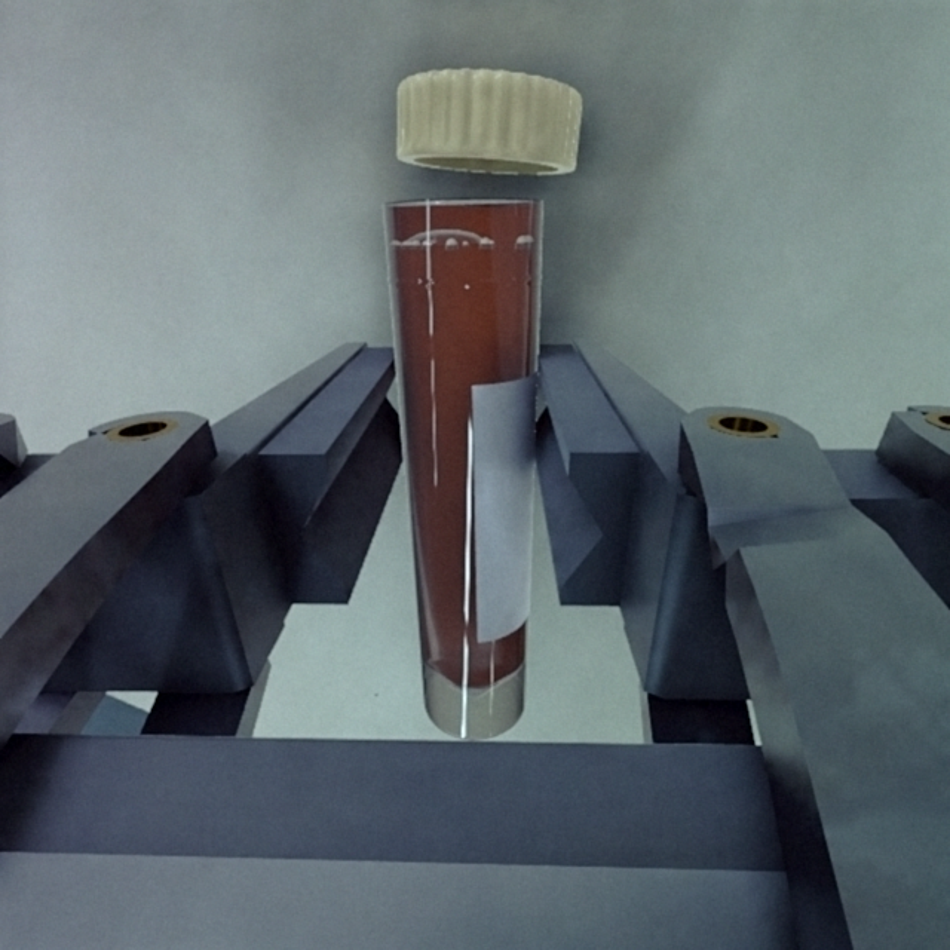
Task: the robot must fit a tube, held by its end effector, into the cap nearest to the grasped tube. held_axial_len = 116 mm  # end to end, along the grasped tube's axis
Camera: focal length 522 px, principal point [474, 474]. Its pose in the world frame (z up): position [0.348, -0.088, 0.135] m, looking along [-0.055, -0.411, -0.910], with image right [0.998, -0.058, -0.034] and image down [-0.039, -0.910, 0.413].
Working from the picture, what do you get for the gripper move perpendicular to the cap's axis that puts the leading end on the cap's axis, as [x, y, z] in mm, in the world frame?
[3.2, 0.0, -16.9]
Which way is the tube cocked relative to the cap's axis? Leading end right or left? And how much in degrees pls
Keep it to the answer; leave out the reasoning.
Left, 4°
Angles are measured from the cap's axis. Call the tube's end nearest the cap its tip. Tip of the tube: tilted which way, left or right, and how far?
4° to the left
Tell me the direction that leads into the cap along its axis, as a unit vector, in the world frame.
[0.12, 0.99, 0.02]
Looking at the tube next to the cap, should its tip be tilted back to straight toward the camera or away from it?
Its tip should be tilted back toward the camera.
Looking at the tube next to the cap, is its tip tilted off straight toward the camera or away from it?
Its tip is tilted off away from the camera.
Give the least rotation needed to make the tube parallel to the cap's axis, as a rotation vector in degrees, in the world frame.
[1, 0, -4]
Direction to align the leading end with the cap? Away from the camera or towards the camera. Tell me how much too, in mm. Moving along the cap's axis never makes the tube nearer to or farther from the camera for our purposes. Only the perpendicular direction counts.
Hard to tell from this view: probably between 15.0 mm away and 28.0 mm away. A closer look or another angle would help.
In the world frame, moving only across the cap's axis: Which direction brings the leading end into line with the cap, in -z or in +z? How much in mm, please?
Unclear from this view: probably between 20.0 mm -z and 8.0 mm -z. I'd look again from closer, or from another side.
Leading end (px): [462, 202]
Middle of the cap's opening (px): [485, 165]
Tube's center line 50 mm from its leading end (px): [469, 469]
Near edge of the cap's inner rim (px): [487, 156]
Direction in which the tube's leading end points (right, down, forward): [-0.02, -0.91, -0.41]
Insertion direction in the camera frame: [0.06, -0.90, -0.44]
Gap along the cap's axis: 7.2 mm
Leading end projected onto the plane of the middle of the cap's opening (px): [465, 153]
